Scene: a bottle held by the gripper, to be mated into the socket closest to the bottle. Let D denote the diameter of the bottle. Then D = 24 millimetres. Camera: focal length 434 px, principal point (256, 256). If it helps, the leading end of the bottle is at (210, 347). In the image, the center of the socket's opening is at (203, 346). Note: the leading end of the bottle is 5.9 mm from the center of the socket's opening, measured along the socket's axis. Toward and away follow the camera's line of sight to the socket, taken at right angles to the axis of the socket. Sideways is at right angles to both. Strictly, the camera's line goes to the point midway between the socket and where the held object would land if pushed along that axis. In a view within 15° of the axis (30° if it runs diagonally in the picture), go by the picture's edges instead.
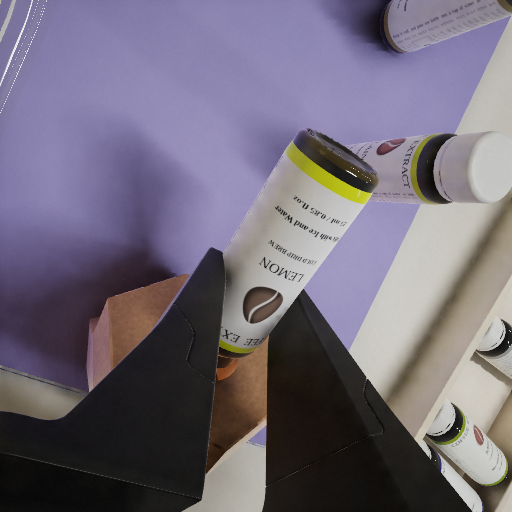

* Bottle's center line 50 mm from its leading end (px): (297, 217)
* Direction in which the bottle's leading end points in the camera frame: [-0.49, 0.76, 0.42]
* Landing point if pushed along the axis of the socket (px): (203, 358)
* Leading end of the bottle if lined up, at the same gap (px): (210, 335)
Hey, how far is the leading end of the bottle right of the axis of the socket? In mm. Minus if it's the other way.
2.1
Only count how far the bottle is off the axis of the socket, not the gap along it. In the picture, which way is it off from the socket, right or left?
right
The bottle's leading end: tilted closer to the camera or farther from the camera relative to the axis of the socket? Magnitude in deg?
Closer, 7°
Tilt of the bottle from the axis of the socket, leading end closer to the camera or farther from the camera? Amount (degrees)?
Closer, 7°
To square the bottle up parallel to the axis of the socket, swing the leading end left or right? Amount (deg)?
0°
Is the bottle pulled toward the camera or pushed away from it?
pulled
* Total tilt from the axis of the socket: 7°
